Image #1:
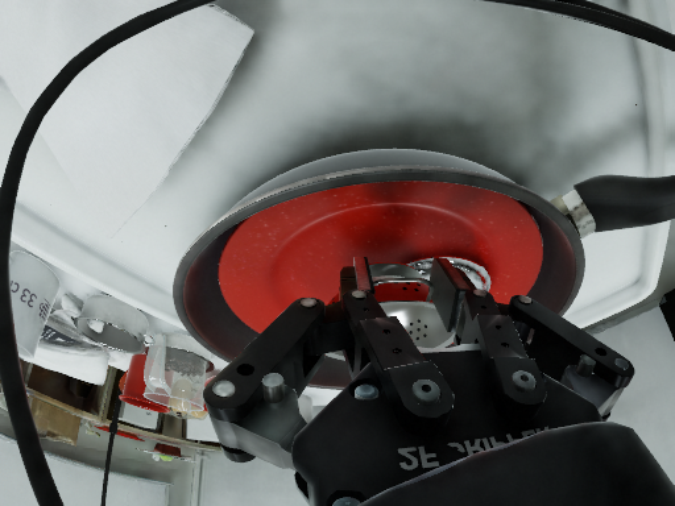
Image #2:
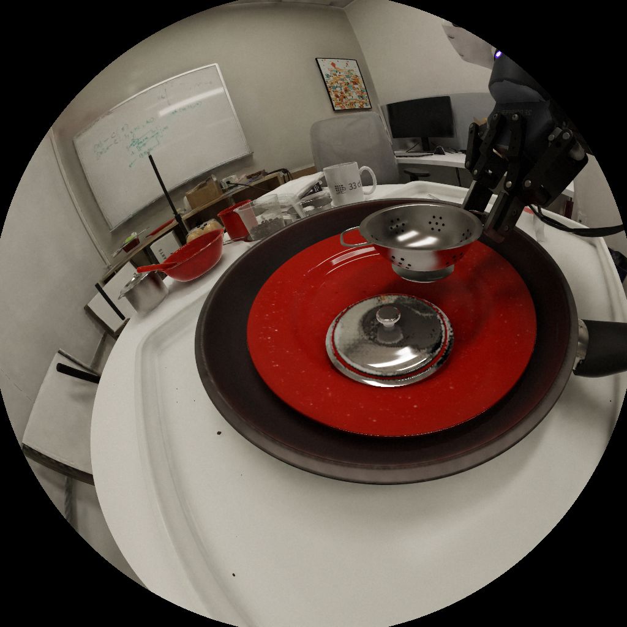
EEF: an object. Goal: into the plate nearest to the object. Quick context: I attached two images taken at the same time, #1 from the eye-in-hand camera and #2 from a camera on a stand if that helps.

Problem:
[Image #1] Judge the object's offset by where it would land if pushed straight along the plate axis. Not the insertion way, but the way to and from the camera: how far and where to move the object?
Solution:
33.1 mm farther from the camera
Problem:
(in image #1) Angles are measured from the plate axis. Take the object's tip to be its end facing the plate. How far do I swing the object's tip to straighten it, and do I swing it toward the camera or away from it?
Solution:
1.9°, away from the camera
